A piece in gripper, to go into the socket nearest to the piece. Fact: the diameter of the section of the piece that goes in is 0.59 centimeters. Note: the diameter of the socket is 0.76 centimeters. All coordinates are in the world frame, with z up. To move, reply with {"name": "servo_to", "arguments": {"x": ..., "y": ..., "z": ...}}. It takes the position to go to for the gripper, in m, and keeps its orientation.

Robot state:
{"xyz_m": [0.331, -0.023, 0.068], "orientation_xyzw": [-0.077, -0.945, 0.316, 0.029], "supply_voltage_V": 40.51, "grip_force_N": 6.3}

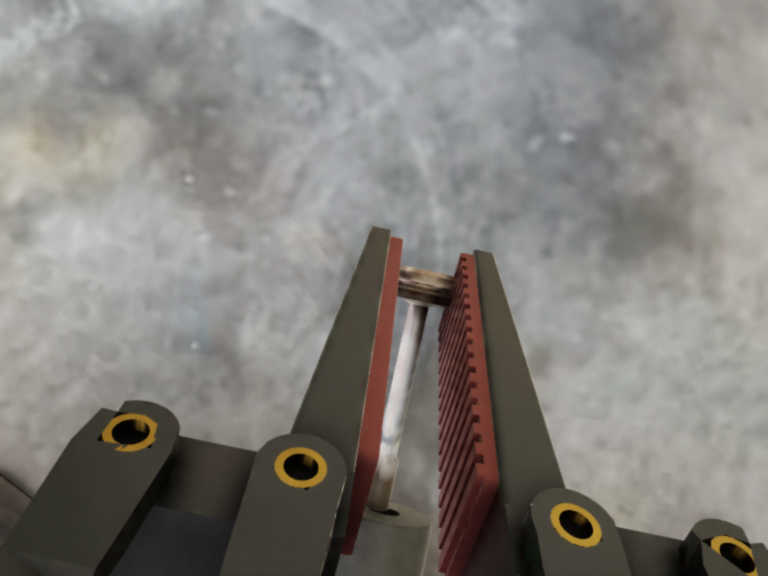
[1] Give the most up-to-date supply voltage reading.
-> 40.51 V

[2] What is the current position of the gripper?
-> [0.331, -0.023, 0.068]
